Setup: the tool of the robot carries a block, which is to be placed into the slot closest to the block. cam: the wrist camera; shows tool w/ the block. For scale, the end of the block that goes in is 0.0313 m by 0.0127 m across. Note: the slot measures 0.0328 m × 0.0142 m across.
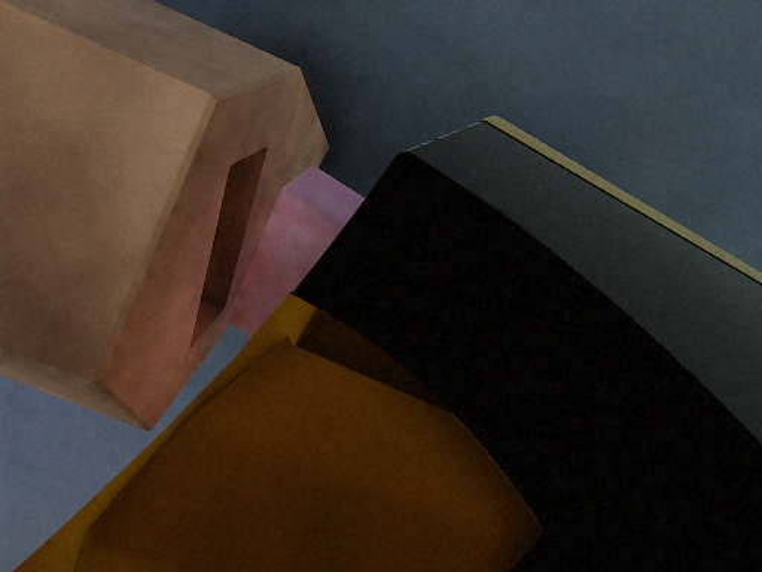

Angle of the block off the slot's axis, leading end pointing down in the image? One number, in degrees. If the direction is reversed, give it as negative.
-10
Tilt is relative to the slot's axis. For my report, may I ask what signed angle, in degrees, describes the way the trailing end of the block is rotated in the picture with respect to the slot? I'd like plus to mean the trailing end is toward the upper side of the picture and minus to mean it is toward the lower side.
-10°
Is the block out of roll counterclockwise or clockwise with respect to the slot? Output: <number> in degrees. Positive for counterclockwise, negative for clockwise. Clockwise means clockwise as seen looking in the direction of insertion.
7
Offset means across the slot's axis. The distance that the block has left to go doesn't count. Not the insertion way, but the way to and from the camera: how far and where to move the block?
6 mm closer to the camera
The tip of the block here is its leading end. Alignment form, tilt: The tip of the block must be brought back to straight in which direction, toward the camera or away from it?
The tip must be brought back 2° toward the camera.
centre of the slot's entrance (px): [227, 251]
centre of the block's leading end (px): [264, 247]
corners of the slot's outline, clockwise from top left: [230, 165], [269, 140], [225, 307], [187, 355]
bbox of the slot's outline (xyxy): [187, 140, 269, 355]
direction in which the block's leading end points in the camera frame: [-0.84, -0.54, -0.04]
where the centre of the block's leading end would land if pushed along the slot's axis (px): [242, 237]
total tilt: 10 degrees
